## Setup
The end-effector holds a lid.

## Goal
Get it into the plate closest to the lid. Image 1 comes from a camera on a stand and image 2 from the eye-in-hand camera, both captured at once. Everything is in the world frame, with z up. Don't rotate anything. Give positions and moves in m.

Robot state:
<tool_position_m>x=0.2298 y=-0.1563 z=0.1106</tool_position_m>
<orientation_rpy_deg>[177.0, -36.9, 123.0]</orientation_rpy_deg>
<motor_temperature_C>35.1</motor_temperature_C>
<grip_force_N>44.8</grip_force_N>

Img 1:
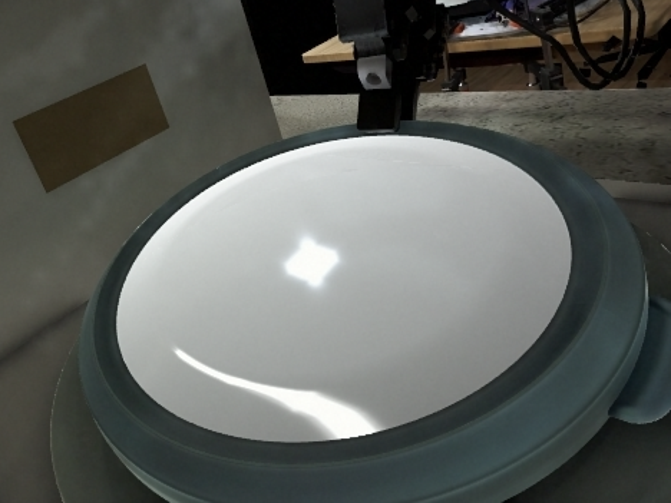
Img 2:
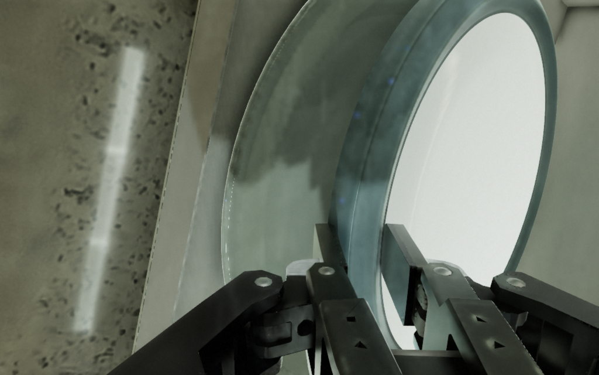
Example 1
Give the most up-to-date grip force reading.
44.8 N

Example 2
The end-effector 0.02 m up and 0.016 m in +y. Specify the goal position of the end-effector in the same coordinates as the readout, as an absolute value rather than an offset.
x=0.2298 y=-0.1403 z=0.1306

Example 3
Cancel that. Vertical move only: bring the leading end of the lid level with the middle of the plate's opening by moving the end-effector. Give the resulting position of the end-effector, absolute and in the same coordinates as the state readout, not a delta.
x=0.2298 y=-0.1563 z=0.0904
